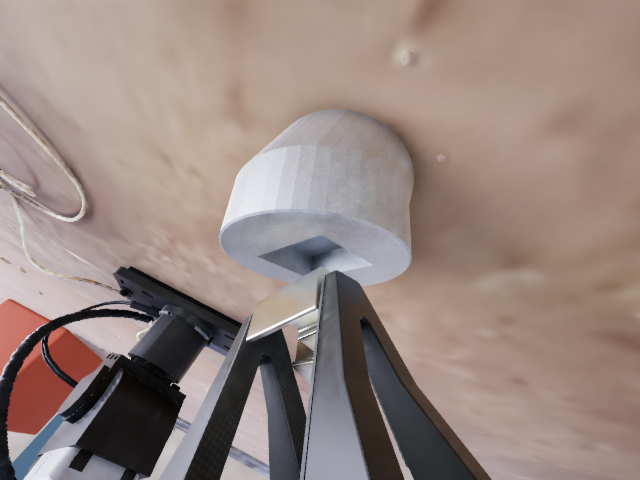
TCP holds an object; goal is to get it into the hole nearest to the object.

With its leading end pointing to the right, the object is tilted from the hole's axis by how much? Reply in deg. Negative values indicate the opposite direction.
-1

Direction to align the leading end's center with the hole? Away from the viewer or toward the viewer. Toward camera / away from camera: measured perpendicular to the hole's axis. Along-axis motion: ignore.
away

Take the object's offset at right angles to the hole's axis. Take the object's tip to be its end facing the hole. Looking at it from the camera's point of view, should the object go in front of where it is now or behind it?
behind

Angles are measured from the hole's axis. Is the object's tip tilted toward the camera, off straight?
No.

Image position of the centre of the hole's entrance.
(314, 260)

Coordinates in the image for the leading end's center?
(310, 298)

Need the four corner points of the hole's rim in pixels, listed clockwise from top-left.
(256, 256), (321, 234), (373, 265), (309, 278)

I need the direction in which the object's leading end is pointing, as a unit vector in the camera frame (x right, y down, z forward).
[0.05, -0.65, 0.76]

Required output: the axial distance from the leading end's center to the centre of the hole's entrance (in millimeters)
17

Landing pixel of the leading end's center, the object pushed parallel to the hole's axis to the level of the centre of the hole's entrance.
(314, 258)
